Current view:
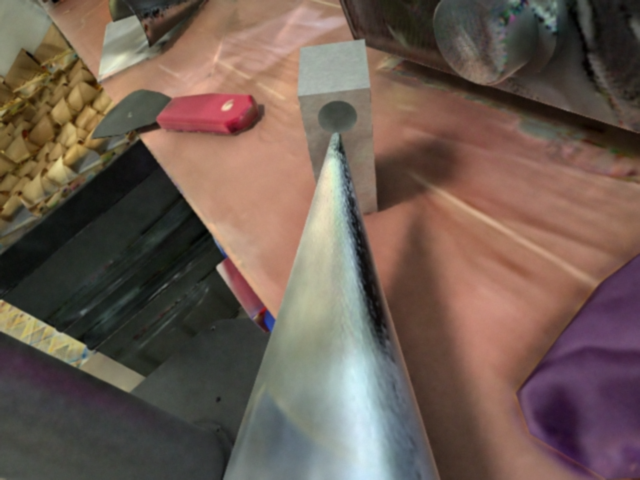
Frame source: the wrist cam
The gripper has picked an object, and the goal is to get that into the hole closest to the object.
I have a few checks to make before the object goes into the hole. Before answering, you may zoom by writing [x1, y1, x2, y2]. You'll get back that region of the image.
[250, 70, 420, 240]
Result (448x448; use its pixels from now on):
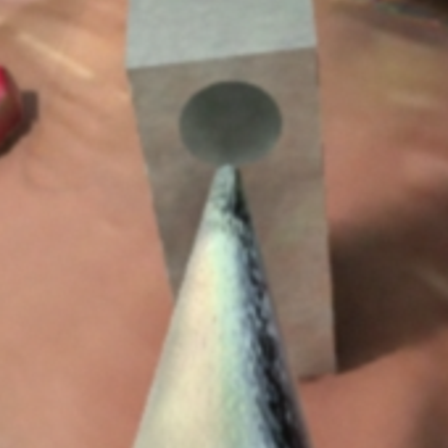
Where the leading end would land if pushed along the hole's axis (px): (228, 153)
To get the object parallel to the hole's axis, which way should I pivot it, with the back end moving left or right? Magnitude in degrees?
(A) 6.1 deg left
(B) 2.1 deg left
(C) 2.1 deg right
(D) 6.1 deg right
C
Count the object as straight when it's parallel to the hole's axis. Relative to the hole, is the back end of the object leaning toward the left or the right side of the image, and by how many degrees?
Toward the left side, 2.1 degrees
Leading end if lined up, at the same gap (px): (230, 137)
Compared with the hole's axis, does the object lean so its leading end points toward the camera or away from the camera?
Toward
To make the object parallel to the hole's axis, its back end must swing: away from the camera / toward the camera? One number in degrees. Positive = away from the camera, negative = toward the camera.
-11.8
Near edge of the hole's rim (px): (229, 81)
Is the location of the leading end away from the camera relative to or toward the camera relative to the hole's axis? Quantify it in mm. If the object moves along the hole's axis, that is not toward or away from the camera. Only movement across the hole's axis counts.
Away, 5.2 mm
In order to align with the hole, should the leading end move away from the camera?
No
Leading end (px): (228, 164)
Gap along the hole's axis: 2.9 mm
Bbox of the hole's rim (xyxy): [178, 81, 281, 167]
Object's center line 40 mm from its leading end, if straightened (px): (234, 347)
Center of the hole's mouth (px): (230, 125)
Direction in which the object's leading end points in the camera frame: [0.03, -0.89, 0.45]
